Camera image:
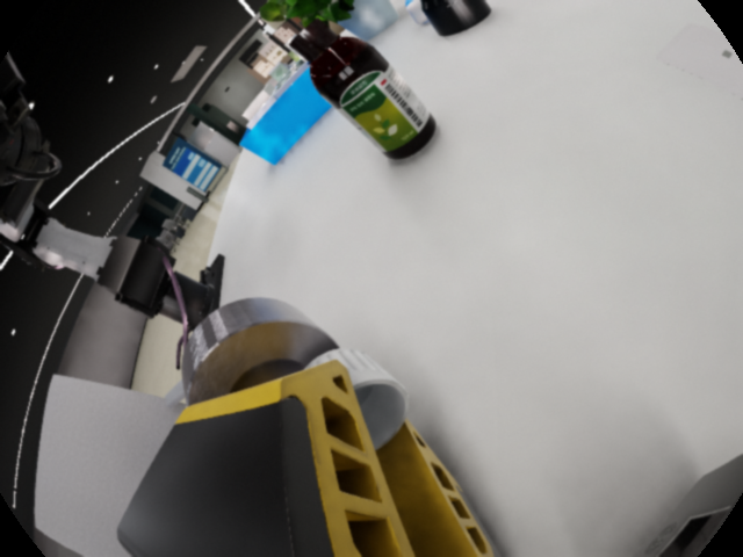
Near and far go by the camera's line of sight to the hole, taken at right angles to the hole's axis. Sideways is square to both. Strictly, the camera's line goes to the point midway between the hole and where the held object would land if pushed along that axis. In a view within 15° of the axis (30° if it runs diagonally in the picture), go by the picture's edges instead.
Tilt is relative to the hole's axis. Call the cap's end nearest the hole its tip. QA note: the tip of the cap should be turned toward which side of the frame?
Left
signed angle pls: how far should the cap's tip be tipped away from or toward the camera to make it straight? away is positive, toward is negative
-5°
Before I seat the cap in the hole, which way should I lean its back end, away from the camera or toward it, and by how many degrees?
Away from the camera, by 5 degrees.
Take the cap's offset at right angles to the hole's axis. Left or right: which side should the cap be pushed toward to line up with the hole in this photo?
left
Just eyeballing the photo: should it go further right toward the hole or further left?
It should go further left.
